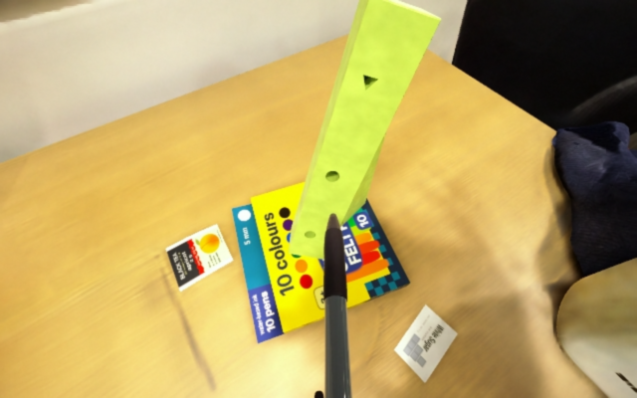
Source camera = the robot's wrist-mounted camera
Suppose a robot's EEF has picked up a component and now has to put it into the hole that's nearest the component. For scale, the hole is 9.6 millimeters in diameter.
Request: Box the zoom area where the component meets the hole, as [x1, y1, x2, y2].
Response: [270, 170, 380, 280]
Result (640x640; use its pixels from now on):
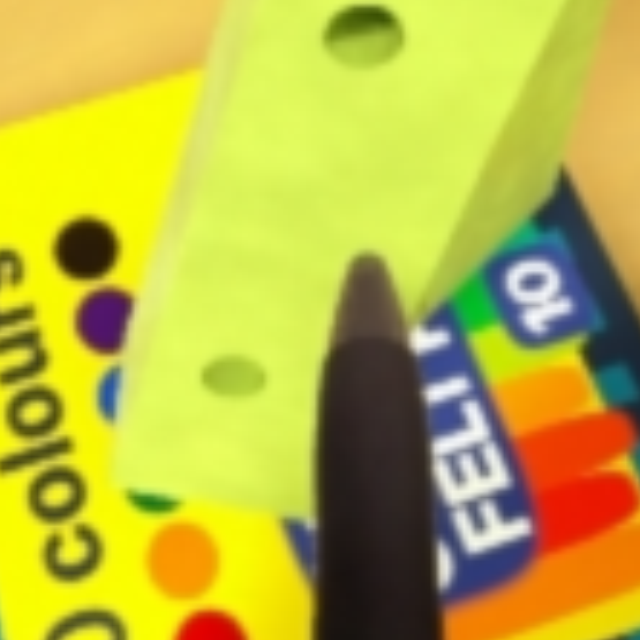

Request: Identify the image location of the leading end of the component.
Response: (367, 264)

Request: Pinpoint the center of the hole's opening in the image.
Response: (363, 37)

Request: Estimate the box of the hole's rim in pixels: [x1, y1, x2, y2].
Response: [323, 4, 404, 68]

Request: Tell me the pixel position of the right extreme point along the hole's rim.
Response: (404, 35)

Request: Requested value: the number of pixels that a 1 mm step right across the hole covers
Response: 8.4

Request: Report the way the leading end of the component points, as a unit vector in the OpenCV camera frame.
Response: [0.02, -0.68, 0.74]

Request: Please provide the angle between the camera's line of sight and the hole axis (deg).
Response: 38 deg

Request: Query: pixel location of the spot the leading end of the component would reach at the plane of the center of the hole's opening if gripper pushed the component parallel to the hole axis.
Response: (361, 56)

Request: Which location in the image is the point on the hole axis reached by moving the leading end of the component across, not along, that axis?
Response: (370, 244)

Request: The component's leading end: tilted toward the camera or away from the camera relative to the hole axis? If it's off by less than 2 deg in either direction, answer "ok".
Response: ok

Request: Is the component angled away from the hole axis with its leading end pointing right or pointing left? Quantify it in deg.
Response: 0 deg
